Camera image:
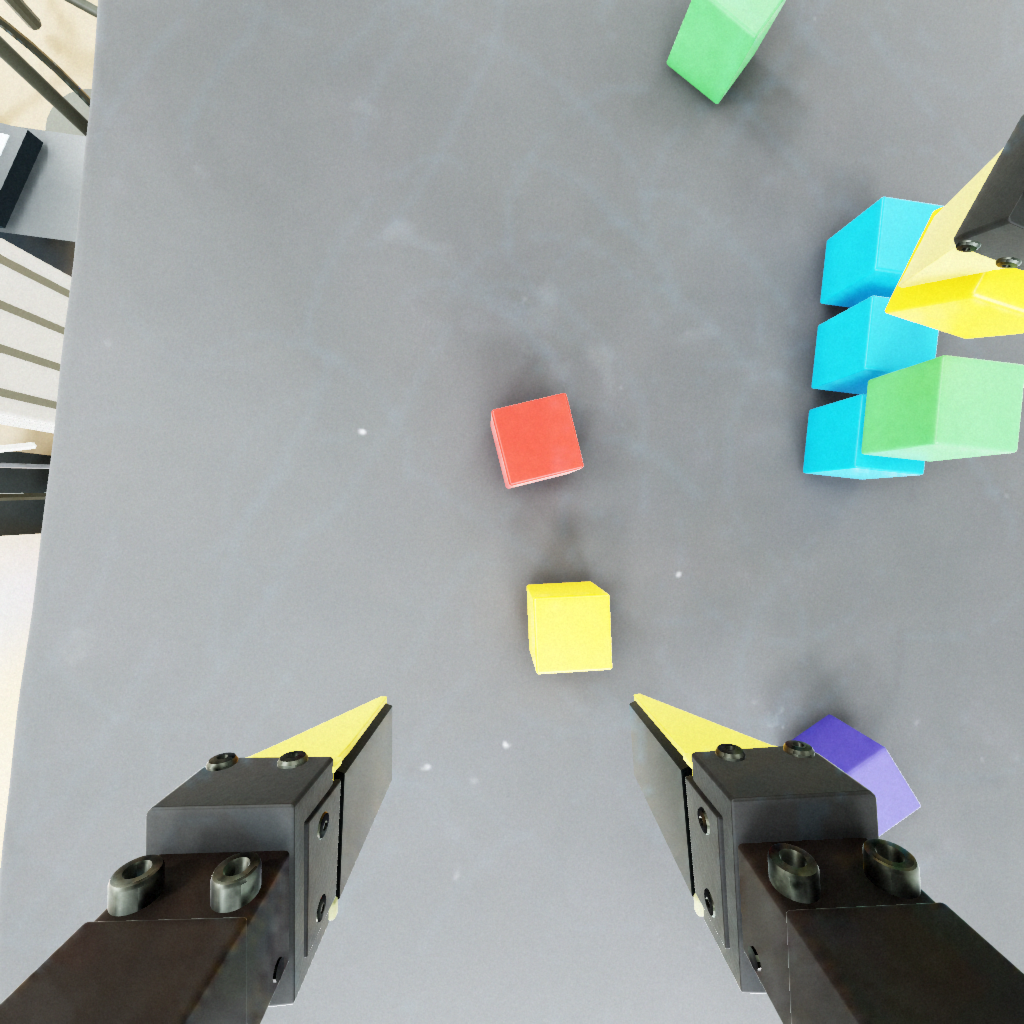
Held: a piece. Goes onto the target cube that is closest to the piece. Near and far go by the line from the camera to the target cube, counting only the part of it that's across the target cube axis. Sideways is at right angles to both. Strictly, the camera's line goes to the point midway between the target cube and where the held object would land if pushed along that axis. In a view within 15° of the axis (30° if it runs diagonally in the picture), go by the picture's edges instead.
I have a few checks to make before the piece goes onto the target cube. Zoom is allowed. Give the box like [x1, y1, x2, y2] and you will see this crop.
[614, 120, 1024, 530]
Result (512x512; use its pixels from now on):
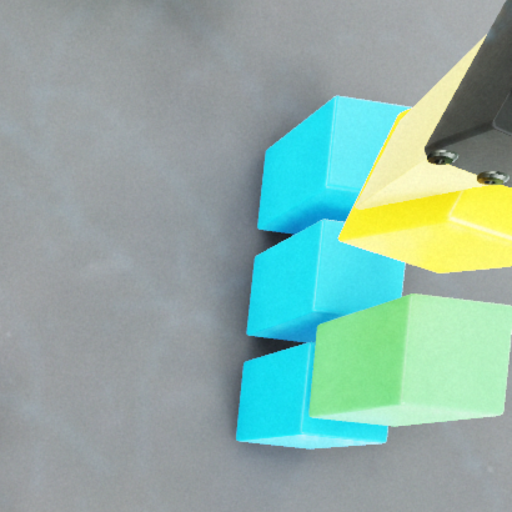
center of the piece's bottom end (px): (418, 196)
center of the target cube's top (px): (362, 269)
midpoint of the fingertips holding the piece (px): (440, 189)
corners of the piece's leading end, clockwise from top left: (397, 111), (507, 149), (438, 274), (333, 241)
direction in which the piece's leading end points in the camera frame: [0.02, -0.29, 0.96]
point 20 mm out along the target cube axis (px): (429, 242)
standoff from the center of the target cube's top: 36.6 mm
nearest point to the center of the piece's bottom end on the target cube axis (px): (499, 213)
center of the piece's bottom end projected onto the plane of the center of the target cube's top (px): (297, 256)
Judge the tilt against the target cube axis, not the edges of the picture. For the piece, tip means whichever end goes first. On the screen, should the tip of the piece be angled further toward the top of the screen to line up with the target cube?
No
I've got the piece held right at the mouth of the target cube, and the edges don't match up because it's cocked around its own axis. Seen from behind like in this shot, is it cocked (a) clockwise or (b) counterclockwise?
a
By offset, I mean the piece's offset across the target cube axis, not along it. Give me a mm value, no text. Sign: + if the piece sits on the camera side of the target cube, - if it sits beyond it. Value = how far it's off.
18.3
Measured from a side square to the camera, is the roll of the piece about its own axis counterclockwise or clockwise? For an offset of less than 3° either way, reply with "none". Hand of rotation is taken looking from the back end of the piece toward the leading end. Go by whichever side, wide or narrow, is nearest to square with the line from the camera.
clockwise
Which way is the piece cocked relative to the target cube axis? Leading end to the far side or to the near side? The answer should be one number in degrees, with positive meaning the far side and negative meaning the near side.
11
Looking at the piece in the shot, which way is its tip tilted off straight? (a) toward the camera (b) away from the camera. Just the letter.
b
